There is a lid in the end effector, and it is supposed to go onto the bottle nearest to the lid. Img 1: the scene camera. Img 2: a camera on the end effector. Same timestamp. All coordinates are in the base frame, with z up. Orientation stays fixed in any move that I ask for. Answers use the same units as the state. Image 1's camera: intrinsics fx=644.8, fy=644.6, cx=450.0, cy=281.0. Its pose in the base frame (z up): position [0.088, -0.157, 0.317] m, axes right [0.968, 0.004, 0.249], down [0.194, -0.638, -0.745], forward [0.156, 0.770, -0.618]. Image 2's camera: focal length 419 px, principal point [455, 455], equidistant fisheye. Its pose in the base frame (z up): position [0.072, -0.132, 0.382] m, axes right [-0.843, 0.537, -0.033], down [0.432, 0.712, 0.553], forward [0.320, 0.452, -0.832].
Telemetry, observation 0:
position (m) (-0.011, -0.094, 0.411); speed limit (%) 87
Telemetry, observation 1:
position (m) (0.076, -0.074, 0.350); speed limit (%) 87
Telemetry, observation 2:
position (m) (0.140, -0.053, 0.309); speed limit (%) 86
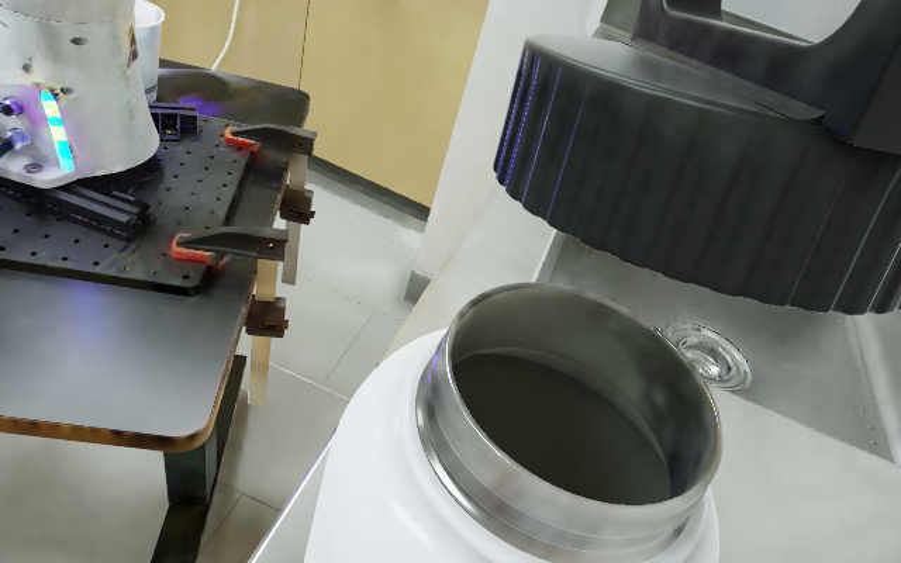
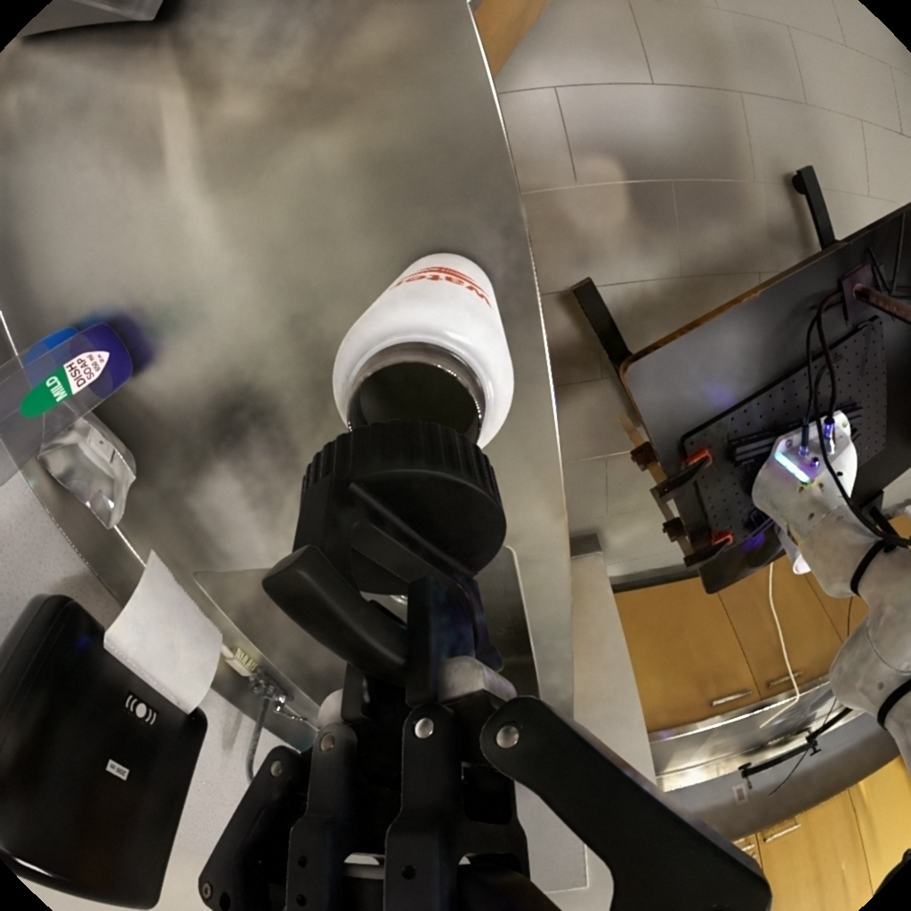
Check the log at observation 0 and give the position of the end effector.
(-0.011, -0.094, 0.411)
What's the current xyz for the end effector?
(0.140, -0.053, 0.309)
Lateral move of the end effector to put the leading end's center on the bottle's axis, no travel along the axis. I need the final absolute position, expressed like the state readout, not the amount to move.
(0.135, -0.060, 0.309)
